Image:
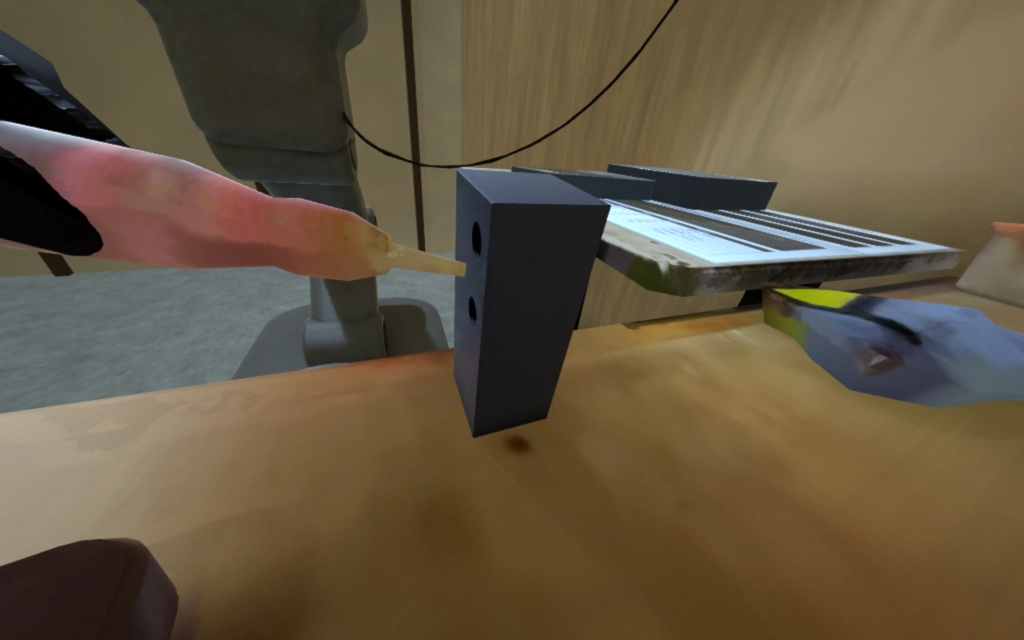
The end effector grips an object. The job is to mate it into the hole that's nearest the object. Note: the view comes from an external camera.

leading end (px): (465, 269)
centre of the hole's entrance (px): (476, 240)
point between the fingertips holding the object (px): (154, 232)
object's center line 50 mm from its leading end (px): (241, 232)
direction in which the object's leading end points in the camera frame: [0.96, 0.12, 0.25]
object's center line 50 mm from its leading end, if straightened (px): (225, 284)
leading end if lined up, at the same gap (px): (464, 241)

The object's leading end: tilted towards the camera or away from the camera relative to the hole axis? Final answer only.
towards

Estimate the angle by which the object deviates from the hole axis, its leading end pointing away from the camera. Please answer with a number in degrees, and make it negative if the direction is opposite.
-10

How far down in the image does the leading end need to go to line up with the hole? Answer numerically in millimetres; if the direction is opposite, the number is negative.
-7

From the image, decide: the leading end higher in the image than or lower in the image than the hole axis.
lower

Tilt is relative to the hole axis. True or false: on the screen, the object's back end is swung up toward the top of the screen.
True

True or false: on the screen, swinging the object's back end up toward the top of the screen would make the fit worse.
True

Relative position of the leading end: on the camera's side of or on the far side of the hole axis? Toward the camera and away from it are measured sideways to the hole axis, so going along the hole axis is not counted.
far side

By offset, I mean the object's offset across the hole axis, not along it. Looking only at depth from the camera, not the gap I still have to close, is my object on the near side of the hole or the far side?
It's on the far side.
